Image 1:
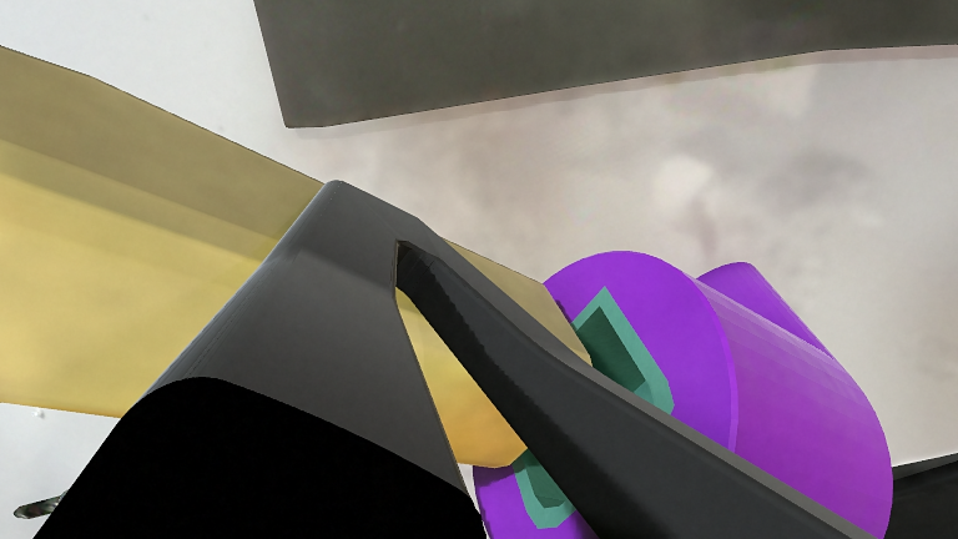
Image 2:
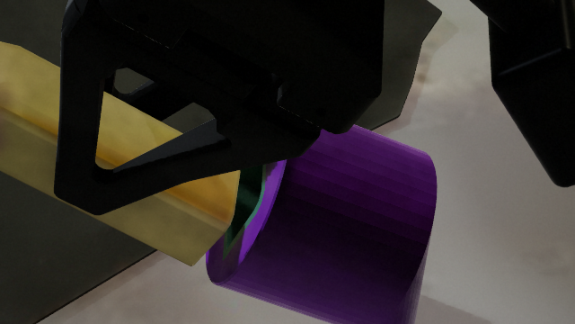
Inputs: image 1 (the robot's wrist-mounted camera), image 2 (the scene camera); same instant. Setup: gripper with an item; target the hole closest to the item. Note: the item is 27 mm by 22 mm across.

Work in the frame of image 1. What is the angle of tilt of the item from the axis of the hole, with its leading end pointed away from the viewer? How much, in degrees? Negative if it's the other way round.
8
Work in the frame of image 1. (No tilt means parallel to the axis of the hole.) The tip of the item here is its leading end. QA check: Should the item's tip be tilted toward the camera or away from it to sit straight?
The tip should be tilted 8° toward the camera.
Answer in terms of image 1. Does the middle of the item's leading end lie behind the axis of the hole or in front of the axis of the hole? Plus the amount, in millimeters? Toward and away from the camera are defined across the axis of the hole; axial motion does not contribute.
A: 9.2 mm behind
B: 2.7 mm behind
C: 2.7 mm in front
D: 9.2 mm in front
A
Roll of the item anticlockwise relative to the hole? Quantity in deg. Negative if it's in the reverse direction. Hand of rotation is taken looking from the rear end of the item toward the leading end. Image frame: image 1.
1
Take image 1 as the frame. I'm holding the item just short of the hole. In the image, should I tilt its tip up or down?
Down
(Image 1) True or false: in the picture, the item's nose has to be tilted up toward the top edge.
False
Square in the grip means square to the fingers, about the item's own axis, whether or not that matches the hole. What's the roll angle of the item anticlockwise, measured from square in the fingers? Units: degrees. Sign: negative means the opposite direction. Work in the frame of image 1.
-1
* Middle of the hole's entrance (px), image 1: (572, 409)
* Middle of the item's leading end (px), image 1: (523, 379)
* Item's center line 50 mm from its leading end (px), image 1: (245, 300)
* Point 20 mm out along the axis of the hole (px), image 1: (476, 379)
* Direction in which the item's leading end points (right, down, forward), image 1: [0.72, 0.32, 0.61]
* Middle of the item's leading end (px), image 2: (218, 213)
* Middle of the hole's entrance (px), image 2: (245, 189)
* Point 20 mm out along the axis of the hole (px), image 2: (181, 166)
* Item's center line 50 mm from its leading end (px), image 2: (65, 133)
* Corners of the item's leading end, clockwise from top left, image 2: (243, 158), (234, 224), (193, 268), (204, 202)
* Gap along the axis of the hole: 4.3 mm
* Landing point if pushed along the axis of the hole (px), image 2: (232, 217)
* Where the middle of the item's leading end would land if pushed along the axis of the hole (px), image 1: (541, 385)
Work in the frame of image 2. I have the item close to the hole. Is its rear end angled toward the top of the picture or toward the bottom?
Top
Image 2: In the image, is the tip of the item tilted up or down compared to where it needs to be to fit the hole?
down
